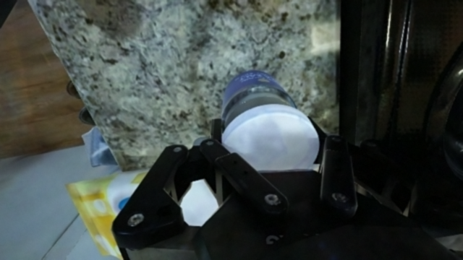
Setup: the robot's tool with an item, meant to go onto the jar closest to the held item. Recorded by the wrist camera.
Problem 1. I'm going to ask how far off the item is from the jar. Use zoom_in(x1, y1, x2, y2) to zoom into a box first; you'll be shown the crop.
zoom_in(190, 30, 350, 190)
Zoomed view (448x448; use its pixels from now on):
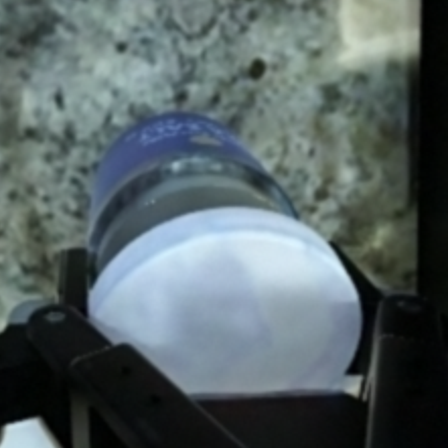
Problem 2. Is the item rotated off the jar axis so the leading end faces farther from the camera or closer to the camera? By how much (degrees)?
closer, 9.0°
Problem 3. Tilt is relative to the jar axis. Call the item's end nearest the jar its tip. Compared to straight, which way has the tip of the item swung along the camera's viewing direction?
Toward the camera
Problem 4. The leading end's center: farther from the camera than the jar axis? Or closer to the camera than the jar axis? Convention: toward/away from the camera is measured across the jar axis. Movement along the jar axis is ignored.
farther
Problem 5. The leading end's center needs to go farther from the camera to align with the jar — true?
no
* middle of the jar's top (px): [201, 288]
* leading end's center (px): [213, 324]
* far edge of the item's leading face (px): [242, 409]
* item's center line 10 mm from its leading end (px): [222, 350]
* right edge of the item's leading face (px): [346, 284]
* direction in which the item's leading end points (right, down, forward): [-0.05, -0.56, 0.82]
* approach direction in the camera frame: [-0.01, -0.43, 0.90]
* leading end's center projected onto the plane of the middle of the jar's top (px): [205, 297]
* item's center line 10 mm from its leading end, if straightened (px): [221, 345]
